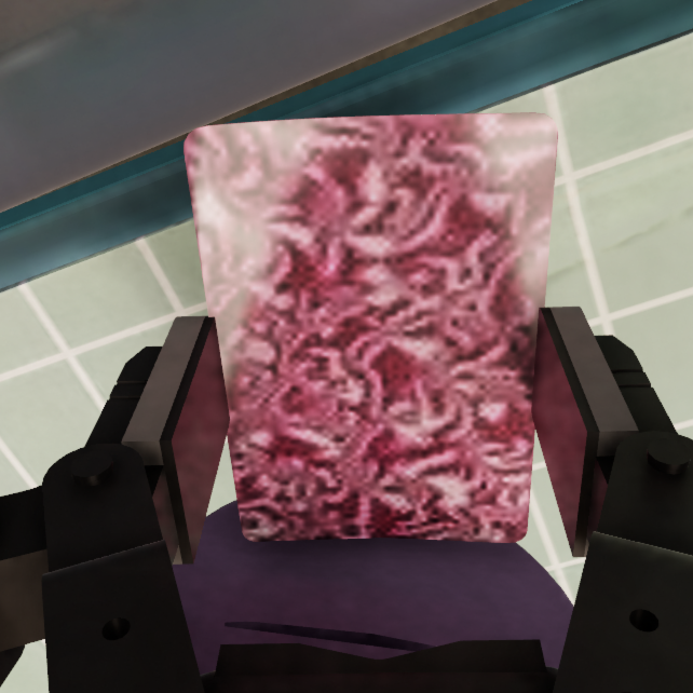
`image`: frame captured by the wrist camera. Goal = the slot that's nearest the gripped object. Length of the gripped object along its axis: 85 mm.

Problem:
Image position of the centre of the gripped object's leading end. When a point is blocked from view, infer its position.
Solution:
(384, 540)

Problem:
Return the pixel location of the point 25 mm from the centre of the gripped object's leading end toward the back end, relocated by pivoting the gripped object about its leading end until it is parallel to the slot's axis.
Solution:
(407, 442)

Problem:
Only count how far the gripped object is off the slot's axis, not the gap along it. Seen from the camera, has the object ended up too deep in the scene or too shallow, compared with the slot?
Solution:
Too deep

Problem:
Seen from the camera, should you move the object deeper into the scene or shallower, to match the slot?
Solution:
Shallower

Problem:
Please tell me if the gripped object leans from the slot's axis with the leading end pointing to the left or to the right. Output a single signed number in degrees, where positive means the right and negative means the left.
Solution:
11.3

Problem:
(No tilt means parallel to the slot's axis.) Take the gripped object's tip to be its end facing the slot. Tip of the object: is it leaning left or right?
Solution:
Right.

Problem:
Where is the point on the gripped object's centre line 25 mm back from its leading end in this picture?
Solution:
(380, 440)

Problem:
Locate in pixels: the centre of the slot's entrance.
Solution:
(373, 639)

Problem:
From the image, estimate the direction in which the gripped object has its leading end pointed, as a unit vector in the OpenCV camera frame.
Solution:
[0.04, 0.87, 0.49]

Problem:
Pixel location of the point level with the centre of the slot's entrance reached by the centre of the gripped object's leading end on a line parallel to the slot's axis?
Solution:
(374, 580)
